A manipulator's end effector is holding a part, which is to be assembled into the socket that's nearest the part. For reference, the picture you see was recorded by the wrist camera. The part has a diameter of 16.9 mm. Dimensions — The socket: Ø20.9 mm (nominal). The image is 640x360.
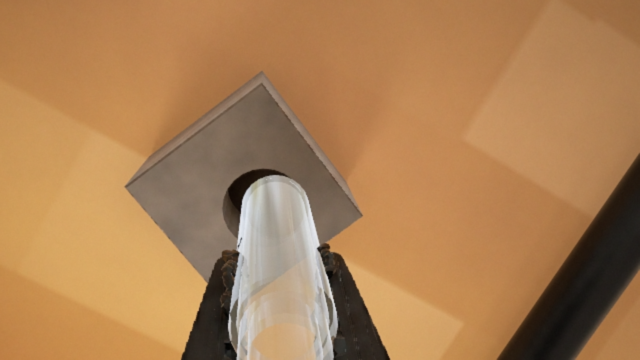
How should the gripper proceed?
Move the part 2.9 mm left. Then guide it straight in.
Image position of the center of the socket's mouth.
[263, 208]
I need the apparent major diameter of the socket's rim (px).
83
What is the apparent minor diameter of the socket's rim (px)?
79
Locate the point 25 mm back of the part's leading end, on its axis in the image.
[277, 238]
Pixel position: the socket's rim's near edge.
[262, 168]
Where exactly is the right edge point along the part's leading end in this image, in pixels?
[308, 205]
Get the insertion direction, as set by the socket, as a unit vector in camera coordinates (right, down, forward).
[-0.08, -0.24, 0.97]
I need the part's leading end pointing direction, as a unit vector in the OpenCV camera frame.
[-0.08, -0.23, 0.97]
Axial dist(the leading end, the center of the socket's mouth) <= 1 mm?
Yes
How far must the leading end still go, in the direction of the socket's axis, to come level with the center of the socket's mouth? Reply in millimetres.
0.2 mm
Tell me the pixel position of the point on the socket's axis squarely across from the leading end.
[263, 208]
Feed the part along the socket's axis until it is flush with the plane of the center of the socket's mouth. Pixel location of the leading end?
[275, 206]
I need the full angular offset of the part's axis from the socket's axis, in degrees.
0
